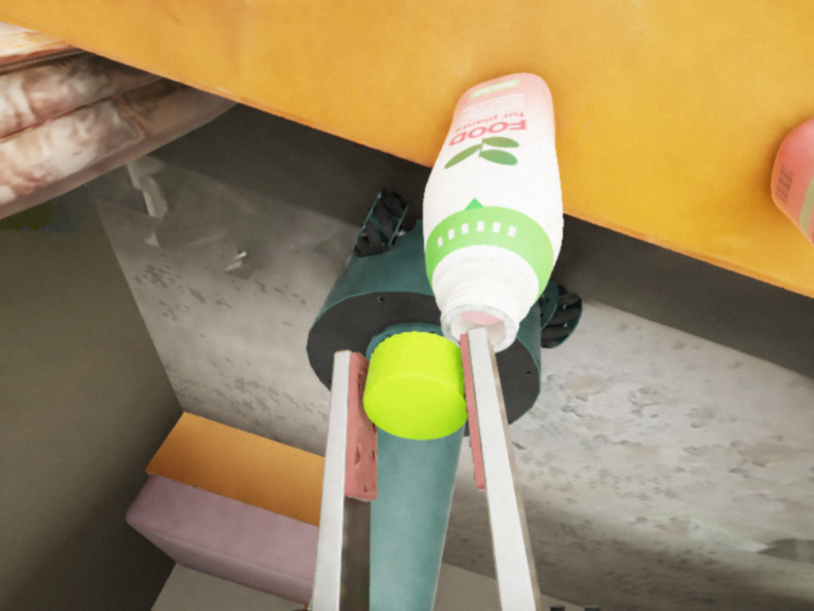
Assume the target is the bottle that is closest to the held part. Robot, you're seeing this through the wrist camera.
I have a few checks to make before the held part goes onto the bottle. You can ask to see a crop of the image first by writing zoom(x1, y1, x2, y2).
zoom(280, 200, 570, 490)
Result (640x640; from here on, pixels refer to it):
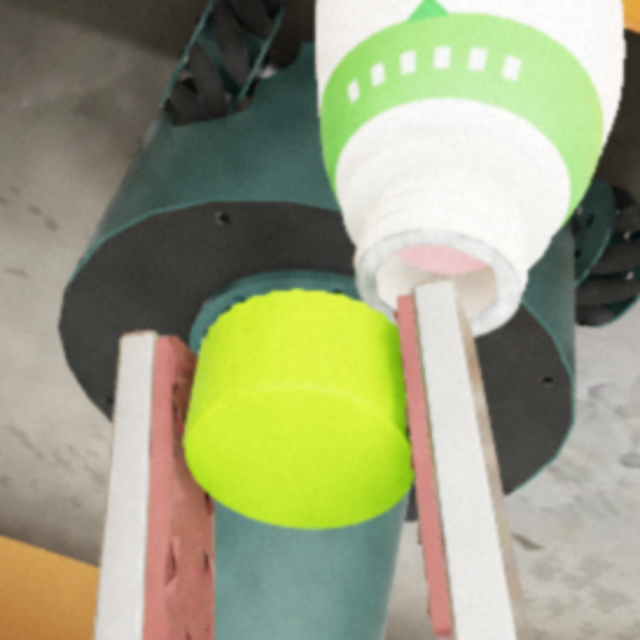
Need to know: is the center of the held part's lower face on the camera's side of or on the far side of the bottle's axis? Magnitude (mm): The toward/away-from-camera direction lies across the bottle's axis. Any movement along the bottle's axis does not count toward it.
Far side, 2 mm
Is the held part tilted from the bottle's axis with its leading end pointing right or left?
Left
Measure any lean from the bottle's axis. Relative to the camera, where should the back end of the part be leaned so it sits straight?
Away from the camera
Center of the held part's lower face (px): [308, 370]
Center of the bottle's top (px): [436, 287]
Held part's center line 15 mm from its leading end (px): [299, 457]
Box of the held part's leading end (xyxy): [200, 289, 418, 439]
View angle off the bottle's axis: 48.6°
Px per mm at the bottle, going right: 6.6
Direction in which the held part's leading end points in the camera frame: [0.10, -0.63, 0.77]
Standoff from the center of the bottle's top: 18 mm
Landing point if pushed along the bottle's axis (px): [330, 277]
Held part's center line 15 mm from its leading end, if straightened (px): [285, 462]
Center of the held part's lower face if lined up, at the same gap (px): [423, 384]
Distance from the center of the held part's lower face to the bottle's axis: 16 mm
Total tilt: 9.7°
